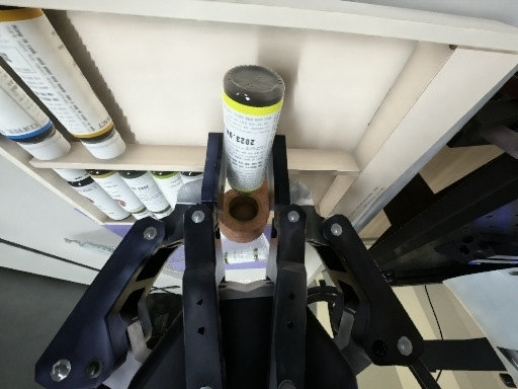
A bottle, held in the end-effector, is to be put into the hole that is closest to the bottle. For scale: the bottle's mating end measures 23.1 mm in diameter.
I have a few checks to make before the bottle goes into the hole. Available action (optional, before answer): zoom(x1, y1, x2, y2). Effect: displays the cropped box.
zoom(140, 10, 370, 240)
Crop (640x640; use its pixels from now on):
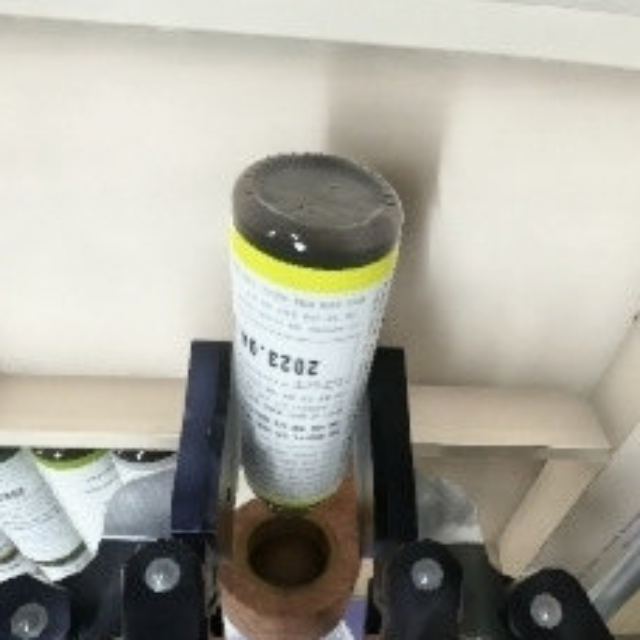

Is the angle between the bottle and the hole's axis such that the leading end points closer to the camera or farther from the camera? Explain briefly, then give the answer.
Leading end at [291, 490]
50 mm back along its center line: [307, 318]
If it were straight, that would be at [304, 304]
The difference has a component of 12.3 px closer to the camera
At about 3.48 px/mm, that's 12.3 / 3.48 = 3.5 mm
Its back end leans asin(3.5 / 50) = 4° that way, so its leading end points farther from the camera
Answer: Farther

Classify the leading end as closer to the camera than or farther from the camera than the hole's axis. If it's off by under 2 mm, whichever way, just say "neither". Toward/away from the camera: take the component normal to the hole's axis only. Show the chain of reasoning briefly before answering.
Leading end at [291, 490], hole at [288, 549]
Gap along the axis ≈ 34.0 mm
Pushed straight in, it lands at [286, 560]
Its miss has a component of 10.6 px closer to the camera
Scale that way ≈ 2.83 px/mm
Offset = 10.6 / 2.83 = 3.7 mm
Answer: Closer

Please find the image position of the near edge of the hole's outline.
[285, 588]

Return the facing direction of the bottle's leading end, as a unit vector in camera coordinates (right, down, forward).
[-0.12, 0.52, 0.84]
